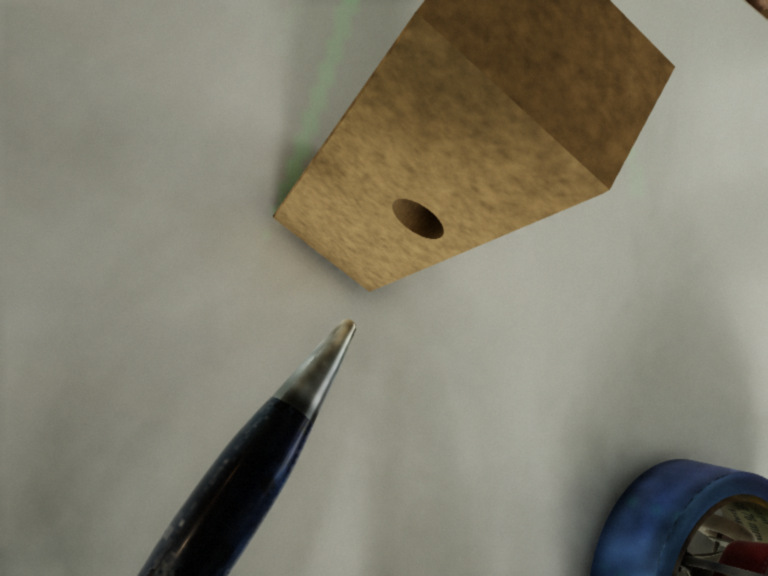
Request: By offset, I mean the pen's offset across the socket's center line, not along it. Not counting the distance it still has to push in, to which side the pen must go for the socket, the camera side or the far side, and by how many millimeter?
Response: To the far side, 2.5 mm.

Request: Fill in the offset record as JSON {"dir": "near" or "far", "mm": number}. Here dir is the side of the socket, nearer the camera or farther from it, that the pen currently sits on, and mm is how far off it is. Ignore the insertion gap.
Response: {"dir": "near", "mm": 2.5}

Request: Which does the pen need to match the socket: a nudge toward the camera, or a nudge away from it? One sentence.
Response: It needs a nudge away from the camera.

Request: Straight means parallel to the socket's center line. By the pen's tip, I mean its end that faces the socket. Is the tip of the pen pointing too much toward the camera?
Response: No

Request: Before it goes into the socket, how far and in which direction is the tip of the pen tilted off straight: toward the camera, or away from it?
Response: 7° away from the camera

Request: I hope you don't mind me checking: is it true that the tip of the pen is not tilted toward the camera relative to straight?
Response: Yes
